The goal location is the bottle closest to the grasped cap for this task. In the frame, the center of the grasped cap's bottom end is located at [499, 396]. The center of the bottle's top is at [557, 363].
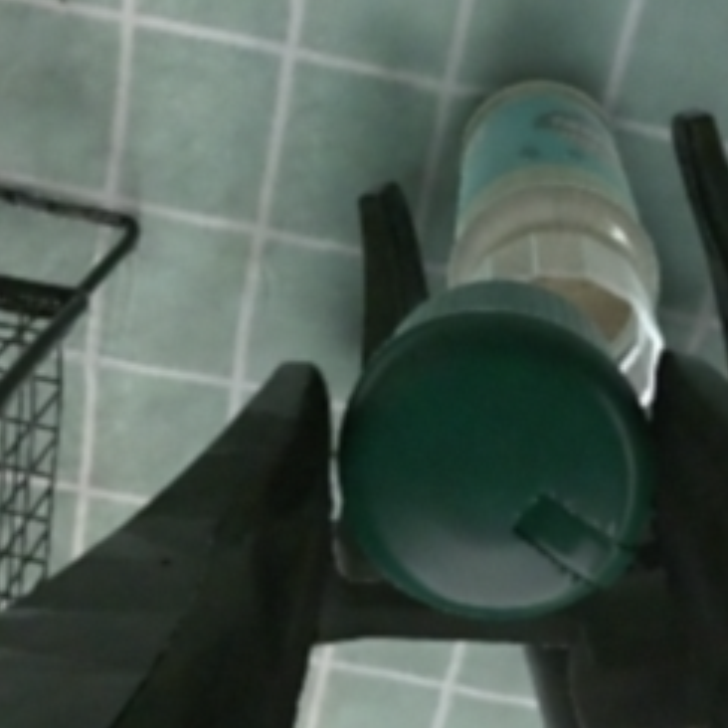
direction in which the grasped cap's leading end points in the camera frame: [0.03, -0.15, 0.99]
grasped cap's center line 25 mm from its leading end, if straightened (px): [497, 525]
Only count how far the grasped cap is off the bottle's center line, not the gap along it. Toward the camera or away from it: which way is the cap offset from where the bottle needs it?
Toward
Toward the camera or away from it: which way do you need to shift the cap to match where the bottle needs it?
Away
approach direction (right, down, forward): [0.03, -0.33, 0.95]
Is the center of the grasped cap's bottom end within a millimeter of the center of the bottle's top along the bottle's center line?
no
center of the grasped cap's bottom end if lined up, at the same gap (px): [562, 413]
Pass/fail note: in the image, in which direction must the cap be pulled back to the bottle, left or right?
Right
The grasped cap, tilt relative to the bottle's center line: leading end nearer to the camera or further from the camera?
further
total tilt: 10.3 deg
